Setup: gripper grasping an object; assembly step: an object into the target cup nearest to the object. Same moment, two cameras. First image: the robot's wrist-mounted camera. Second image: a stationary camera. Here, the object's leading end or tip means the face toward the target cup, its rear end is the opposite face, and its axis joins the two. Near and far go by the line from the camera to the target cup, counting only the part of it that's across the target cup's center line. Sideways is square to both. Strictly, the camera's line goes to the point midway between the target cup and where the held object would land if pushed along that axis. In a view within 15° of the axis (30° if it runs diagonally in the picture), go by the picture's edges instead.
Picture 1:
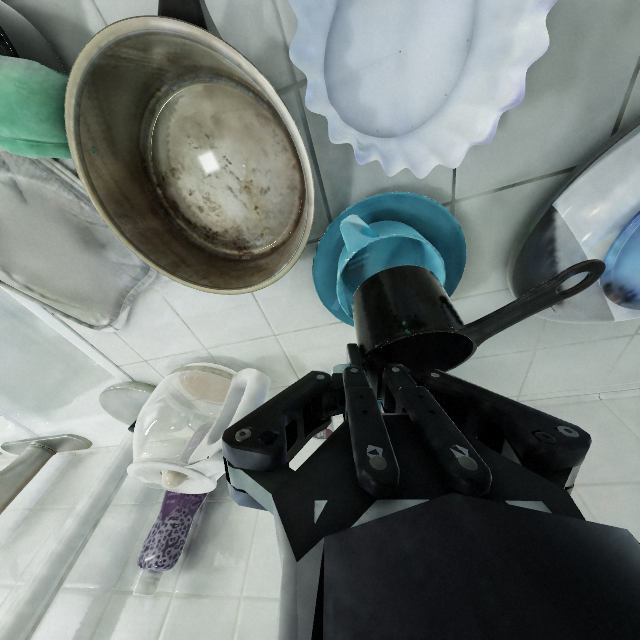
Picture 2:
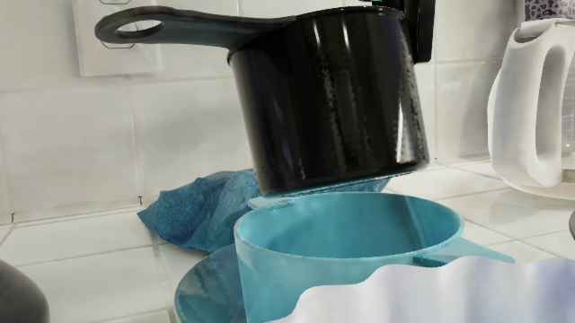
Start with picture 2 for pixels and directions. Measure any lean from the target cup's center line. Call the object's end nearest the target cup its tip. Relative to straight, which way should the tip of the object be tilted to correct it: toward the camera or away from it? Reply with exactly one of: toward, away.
away
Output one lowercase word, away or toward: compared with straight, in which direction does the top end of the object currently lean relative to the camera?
away
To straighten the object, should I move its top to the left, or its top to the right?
Top to the right
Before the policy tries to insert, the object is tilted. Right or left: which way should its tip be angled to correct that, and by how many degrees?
Left, 8 degrees
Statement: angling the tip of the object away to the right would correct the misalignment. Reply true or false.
false
